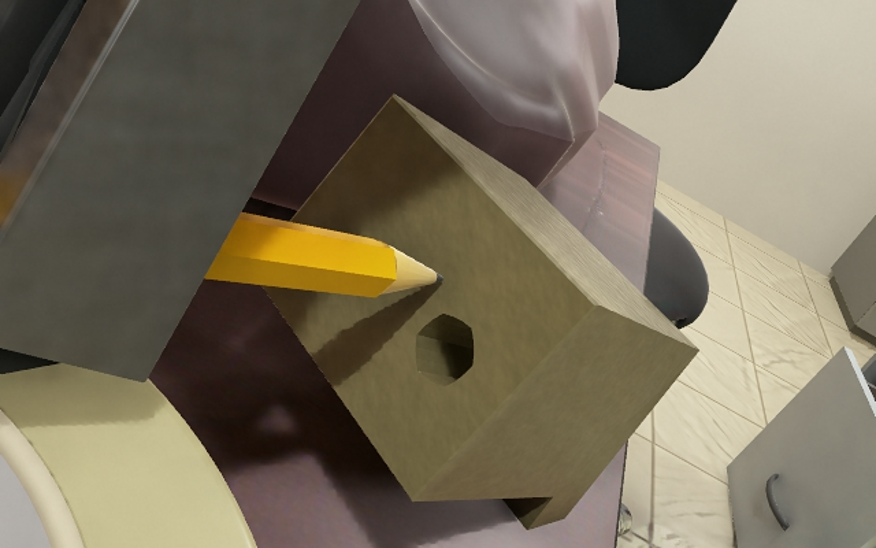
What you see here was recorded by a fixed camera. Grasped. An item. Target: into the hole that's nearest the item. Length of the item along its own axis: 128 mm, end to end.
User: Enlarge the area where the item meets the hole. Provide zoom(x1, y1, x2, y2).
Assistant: zoom(230, 50, 620, 440)
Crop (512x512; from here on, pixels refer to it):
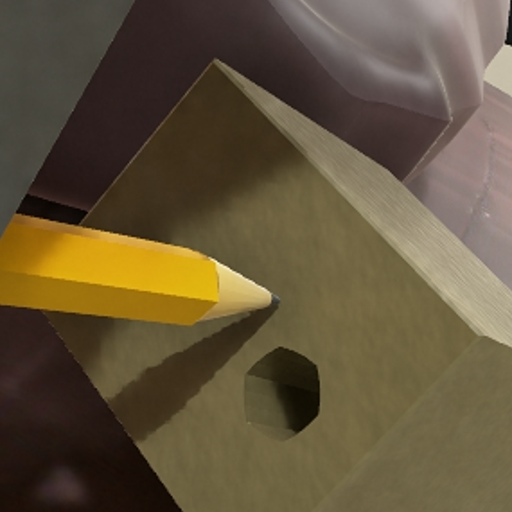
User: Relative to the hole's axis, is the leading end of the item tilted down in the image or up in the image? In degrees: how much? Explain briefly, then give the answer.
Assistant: Leading end at (278, 300)
30 mm back along its center line: (105, 273)
If it were straight, that would be at (112, 239)
The difference has a component of 34.5 px down in the image
At about 10.8 px/mm, that's 34.5 / 10.8 = 3.2 mm
Its back end leans asin(3.2 / 30) = 6° that way, so its leading end points up in the image
Final answer: up, 6°
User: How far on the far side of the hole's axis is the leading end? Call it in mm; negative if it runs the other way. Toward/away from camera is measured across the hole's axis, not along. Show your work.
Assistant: Leading end at (278, 300), hole at (281, 393)
Gap along the axis ≈ 0.3 mm
Pushed straight in, it lands at (279, 301)
Its miss has a component of 28.4 px away from the camera
Scale that way ≈ 7.48 px/mm
Offset = 28.4 / 7.48 = 3.8 mm
Final answer: 3.8
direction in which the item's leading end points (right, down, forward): [0.54, 0.09, 0.84]
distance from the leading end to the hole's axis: 10.6 mm
